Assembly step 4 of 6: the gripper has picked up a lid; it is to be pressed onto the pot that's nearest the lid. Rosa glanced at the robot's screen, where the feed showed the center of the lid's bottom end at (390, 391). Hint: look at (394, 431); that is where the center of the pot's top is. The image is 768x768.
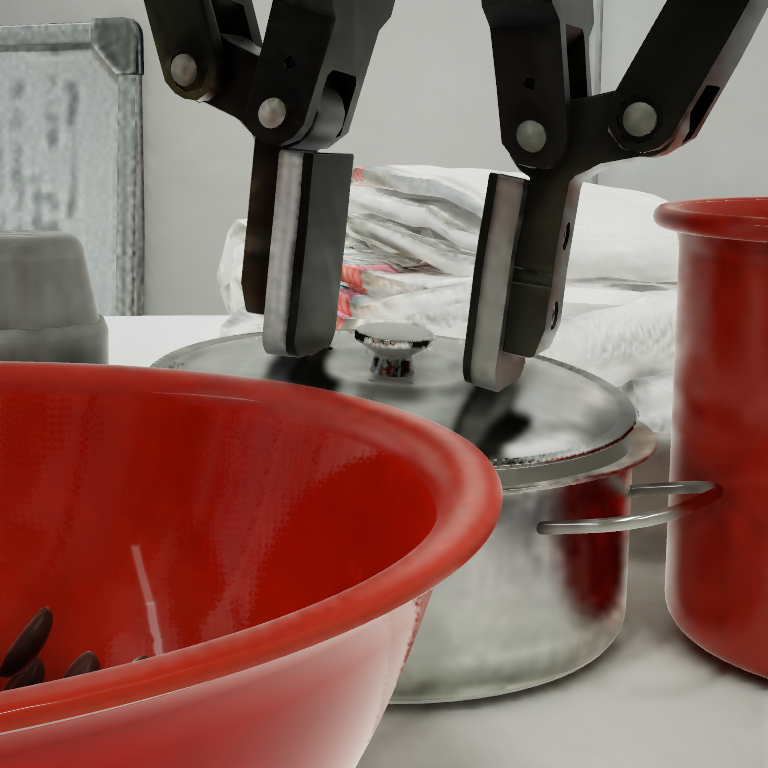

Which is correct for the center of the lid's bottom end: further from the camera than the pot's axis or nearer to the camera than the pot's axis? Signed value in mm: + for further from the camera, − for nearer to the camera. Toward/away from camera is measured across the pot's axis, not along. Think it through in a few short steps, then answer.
Leading end at (390, 391), pot at (394, 431)
Gap along the axis ≈ 7.2 mm
Pushed straight on, it lands at (390, 428)
Its miss has a component of 2.6 px further from the camera
Scale that way ≈ 1.08 px/mm
Offset = 2.6 / 1.08 = 2.4 mm
Final answer: +2.4

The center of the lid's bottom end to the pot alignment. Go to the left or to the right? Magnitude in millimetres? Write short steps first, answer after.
Leading end at (390, 391), pot at (394, 431)
Gap along the axis ≈ 7.2 mm
Pushed straight on, it lands at (390, 428)
Its miss has a component of 3.7 px to the left
Scale that way ≈ 5.24 px/mm
Offset = 3.7 / 5.24 = 0.7 mm
Final answer: 0.7 mm right

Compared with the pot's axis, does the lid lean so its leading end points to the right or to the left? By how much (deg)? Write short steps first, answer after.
Leading end at (390, 391)
10 mm back along its center line: (394, 340)
If it were straight, that would be at (390, 339)
The difference has a component of 3.7 px to the right
At about 5.28 px/mm, that's 3.7 / 5.28 = 0.7 mm
Its back end leans asin(0.7 / 10) = 4° that way, so its leading end points to the left
Final answer: 4° left

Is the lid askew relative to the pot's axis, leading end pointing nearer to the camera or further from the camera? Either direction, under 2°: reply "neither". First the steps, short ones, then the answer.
If it were straight, the lid would be seen about 80° from end-on
It's seen about 74° from end-on
Its back end leans 80 - 74 = 6° nearer to the camera, so its leading end points further from the camera
Final answer: further

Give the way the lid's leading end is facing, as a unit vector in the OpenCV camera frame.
[-0.07, 0.96, 0.27]

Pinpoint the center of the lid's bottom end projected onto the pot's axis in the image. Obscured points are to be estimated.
(394, 394)

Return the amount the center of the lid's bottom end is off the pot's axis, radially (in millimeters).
2.5
